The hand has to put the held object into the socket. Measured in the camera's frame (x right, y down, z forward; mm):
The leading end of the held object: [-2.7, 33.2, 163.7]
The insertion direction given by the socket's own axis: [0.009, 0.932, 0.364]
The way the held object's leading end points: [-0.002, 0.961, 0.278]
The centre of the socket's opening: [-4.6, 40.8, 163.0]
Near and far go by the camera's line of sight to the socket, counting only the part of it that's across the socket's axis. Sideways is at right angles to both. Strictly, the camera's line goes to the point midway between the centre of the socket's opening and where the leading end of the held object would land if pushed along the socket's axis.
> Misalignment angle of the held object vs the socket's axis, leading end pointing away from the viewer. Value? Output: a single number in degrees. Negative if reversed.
-5
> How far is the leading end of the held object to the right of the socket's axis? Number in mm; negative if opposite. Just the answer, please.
2
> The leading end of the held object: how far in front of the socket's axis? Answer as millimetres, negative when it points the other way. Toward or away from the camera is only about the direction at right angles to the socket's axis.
-3
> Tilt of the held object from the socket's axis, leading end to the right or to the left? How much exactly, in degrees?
left, 1°
